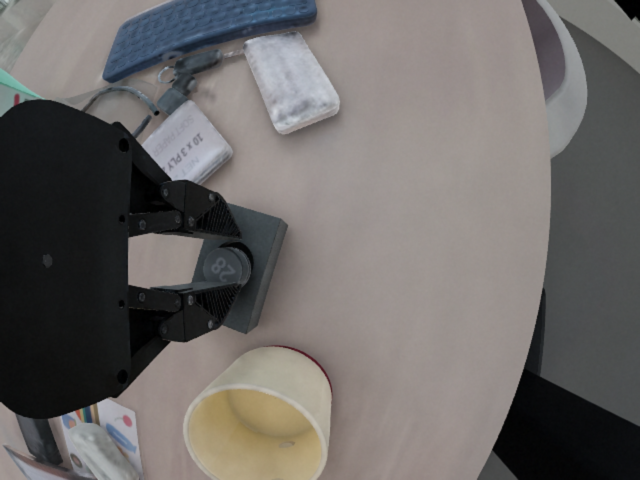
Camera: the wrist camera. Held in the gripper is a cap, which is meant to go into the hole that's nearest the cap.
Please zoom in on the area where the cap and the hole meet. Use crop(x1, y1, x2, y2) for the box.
crop(160, 210, 270, 320)
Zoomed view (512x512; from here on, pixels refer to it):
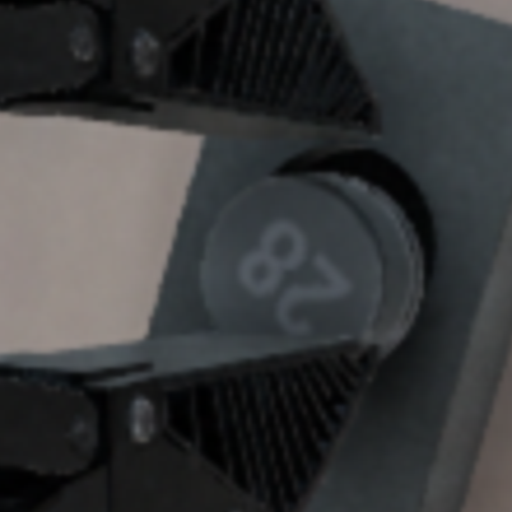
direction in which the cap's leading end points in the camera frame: [0.06, 0.06, 1.00]
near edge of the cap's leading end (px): (424, 275)
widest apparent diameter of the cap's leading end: 198 px
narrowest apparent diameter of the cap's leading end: 181 px
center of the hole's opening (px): (338, 245)
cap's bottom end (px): (331, 273)
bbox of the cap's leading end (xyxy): [243, 174, 424, 371]
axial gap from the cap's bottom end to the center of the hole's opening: 4 mm
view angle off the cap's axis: 21 deg
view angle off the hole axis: 20 deg
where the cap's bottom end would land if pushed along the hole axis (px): (339, 273)
